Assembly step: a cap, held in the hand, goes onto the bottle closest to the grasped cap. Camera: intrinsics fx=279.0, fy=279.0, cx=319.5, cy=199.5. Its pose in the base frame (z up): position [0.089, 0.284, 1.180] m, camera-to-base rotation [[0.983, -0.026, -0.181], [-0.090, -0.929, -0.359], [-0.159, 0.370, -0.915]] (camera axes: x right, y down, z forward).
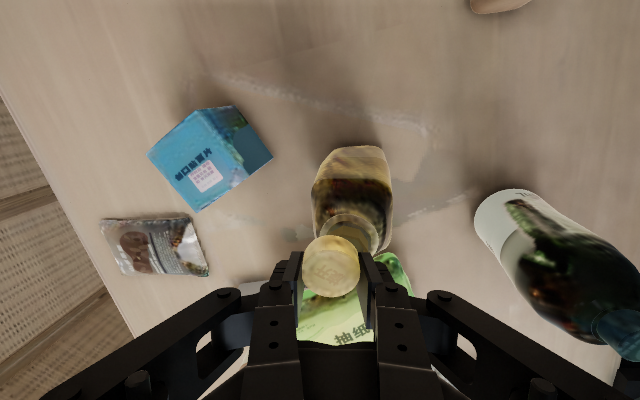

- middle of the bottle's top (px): [345, 253]
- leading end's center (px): [330, 258]
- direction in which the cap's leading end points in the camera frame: [-0.01, -0.36, 0.93]
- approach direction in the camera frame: [0.16, -0.37, 0.92]
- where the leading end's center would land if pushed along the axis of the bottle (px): [332, 252]

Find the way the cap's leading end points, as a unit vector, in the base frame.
[-0.17, 0.00, -0.99]

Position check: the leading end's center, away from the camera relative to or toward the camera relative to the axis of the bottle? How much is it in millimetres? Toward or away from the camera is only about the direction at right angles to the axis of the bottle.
away, 1.1 mm

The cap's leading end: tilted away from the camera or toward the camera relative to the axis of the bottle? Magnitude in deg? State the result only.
away, 2°

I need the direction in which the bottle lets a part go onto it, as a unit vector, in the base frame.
[0.00, 0.00, -1.00]

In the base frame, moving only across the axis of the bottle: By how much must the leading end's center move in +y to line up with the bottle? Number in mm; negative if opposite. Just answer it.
-0.6

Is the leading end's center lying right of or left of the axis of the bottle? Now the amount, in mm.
left, 7.8 mm

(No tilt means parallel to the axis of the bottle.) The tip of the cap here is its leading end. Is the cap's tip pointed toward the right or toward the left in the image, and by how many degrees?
Toward the left, 9°

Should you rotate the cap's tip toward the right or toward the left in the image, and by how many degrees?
Toward the right, 9°
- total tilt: 10°
